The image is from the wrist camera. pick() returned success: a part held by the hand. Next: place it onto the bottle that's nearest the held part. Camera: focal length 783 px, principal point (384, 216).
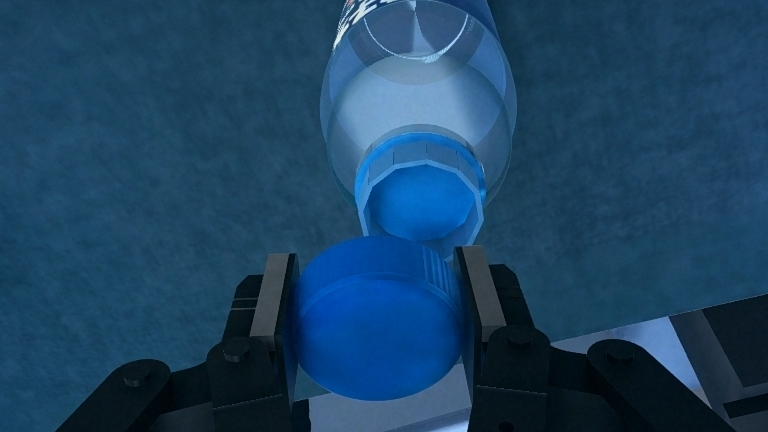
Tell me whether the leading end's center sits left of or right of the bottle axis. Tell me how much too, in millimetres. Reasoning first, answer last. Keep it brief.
Leading end at (377, 300), bottle at (420, 215)
Gap along the axis ≈ 32.5 mm
Pushed straight on, it lands at (380, 230)
Its miss has a component of 40.7 px left
Scale that way ≈ 3.63 px/mm
Offset = 40.7 / 3.63 = 11.2 mm
=> 11.2 mm left

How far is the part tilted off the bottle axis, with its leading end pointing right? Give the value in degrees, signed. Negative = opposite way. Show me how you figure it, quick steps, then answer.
Leading end at (377, 300)
10 mm back along its center line: (378, 329)
If it were straight, that would be at (376, 326)
The difference has a component of 2.4 px right
At about 4.33 px/mm, that's 2.4 / 4.33 = 0.6 mm
Its rear end leans asin(0.6 / 10) = 3° that way, so its leading end points left
=> -3

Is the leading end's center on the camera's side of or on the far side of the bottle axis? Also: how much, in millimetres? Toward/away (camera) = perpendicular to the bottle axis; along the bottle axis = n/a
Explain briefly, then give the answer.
Leading end at (377, 300), bottle at (420, 215)
Gap along the axis ≈ 32.5 mm
Pushed straight on, it lands at (380, 230)
Its miss has a component of 14.5 px away from the camera
Scale that way ≈ 3.11 px/mm
Offset = 14.5 / 3.11 = 4.7 mm
=> 4.7 mm to the far side

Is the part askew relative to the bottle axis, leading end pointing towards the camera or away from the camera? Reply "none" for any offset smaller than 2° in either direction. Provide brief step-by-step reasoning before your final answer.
Leading end at (377, 300)
10 mm back along its center line: (378, 329)
If it were straight, that would be at (376, 326)
The difference has a component of 2.9 px away from the camera
At about 3.42 px/mm, that's 2.9 / 3.42 = 0.8 mm
Its rear end leans asin(0.8 / 10) = 5° that way, so its leading end points towards the camera
=> towards
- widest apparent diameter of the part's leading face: 167 px
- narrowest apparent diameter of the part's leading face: 125 px
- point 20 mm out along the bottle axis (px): (422, 256)
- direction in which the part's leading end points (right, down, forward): [-0.04, -0.58, 0.81]
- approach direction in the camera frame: [0.02, -0.51, 0.86]
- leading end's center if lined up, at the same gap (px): (424, 285)
